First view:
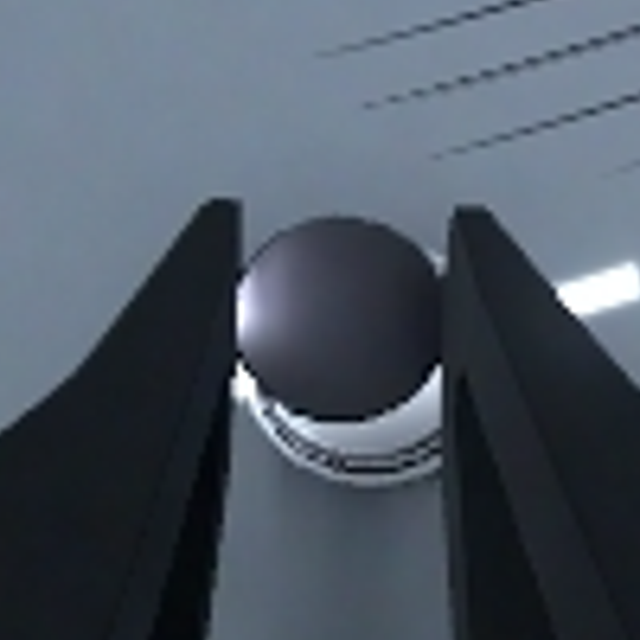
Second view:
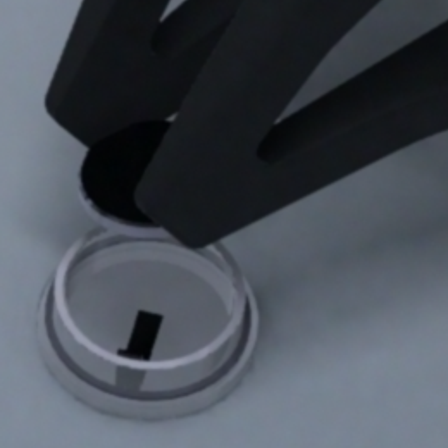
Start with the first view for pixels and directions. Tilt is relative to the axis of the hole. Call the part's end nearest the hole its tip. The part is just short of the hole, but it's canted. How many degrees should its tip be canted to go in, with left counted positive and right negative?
-10°
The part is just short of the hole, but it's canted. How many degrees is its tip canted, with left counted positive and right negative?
+10°
